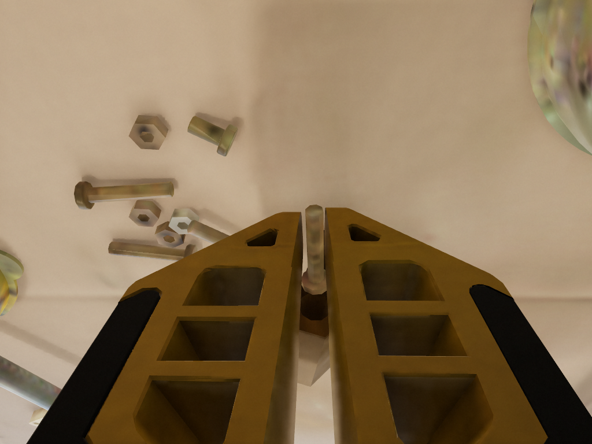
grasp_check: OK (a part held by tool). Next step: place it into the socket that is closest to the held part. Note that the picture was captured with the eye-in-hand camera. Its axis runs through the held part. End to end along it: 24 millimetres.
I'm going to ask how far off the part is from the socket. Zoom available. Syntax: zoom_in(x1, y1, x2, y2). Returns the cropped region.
zoom_in(200, 170, 400, 370)
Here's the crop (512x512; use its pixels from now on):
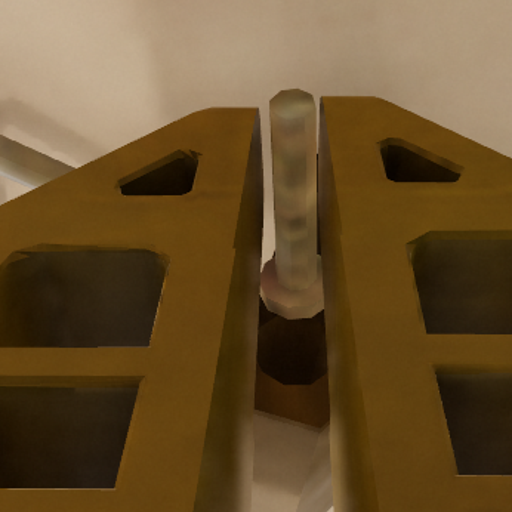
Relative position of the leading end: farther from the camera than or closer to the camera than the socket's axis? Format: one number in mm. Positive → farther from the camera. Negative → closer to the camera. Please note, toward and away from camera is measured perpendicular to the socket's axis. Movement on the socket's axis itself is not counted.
+4
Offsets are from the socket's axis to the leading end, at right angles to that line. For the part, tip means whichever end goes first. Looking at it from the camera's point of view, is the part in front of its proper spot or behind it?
behind
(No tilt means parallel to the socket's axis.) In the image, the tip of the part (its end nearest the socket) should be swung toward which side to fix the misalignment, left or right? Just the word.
left
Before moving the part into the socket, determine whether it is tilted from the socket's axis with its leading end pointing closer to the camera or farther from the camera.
Closer
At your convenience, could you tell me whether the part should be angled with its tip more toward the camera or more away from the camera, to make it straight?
Away
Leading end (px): [296, 291]
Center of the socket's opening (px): [294, 348]
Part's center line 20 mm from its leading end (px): [293, 131]
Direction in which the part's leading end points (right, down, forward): [0.04, 0.74, 0.67]
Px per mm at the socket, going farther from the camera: 9.4
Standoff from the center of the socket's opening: 3 mm
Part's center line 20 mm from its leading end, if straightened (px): [329, 151]
